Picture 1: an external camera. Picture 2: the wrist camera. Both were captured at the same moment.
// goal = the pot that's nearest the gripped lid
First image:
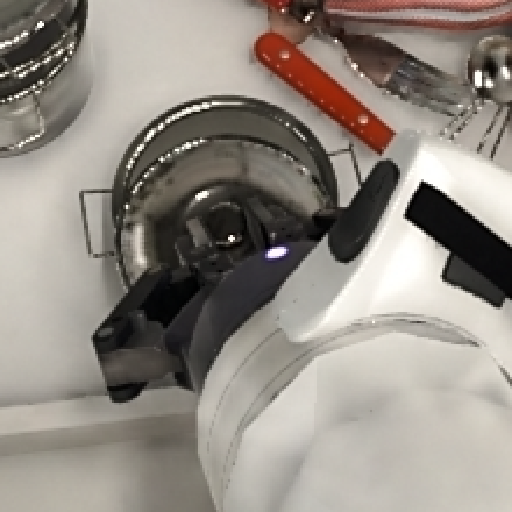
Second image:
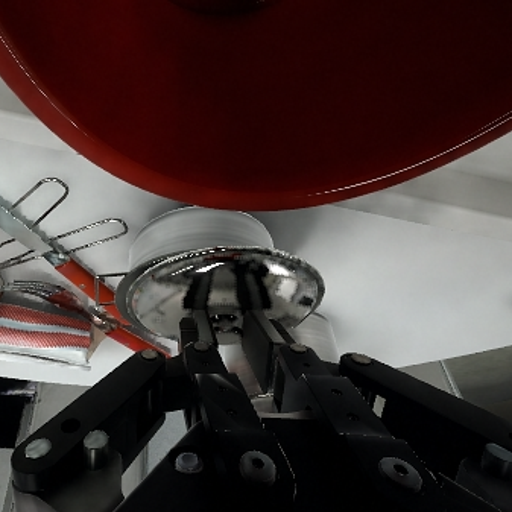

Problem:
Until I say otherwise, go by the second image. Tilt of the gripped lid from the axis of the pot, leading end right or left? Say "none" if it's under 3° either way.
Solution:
none
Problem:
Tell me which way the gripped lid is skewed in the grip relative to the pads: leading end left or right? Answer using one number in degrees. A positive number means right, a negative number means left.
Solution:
0
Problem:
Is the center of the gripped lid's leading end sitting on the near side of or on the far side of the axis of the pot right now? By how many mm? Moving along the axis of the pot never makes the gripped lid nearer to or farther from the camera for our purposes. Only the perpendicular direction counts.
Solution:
Near side, 19.2 mm
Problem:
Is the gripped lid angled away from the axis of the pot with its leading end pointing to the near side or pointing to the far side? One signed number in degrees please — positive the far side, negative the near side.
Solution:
-1
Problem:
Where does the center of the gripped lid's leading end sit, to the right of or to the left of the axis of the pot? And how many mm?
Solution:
Right, 9.8 mm
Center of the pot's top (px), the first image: [225, 197]
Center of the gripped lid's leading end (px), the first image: [226, 237]
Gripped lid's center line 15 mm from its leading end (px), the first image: [225, 225]
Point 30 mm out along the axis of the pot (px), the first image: [224, 172]
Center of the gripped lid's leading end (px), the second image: [220, 302]
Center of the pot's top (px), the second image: [202, 306]
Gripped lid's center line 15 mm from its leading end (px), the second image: [223, 330]
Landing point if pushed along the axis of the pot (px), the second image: [219, 287]
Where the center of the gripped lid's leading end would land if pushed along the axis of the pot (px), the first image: [227, 244]
